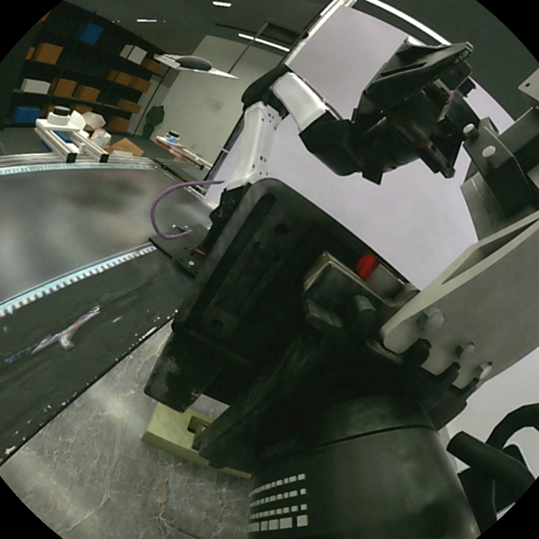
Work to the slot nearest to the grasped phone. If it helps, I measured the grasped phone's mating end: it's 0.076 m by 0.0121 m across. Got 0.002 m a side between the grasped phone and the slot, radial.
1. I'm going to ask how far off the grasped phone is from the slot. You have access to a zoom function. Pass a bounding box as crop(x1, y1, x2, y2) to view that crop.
crop(120, 320, 300, 500)
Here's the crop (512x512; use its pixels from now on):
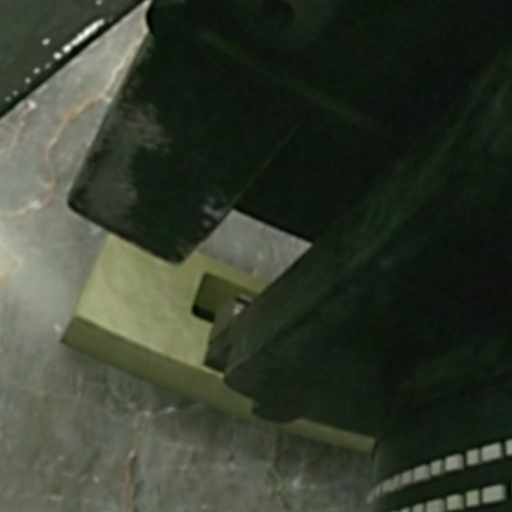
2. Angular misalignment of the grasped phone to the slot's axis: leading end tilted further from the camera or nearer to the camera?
nearer
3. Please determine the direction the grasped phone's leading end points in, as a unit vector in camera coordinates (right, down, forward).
[-0.54, 0.81, 0.24]
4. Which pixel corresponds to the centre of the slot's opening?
x=319, y=339
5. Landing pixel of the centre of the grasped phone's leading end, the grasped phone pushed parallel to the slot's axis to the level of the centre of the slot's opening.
x=285, y=256
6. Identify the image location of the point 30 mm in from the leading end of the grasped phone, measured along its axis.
x=362, y=174
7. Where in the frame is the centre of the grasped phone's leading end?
x=312, y=231
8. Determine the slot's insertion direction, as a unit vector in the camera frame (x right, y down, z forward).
[-0.53, 0.75, 0.39]
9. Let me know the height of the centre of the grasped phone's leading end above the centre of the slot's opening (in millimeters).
21 mm
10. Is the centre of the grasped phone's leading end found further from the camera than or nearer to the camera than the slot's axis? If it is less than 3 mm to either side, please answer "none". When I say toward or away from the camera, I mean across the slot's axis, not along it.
further
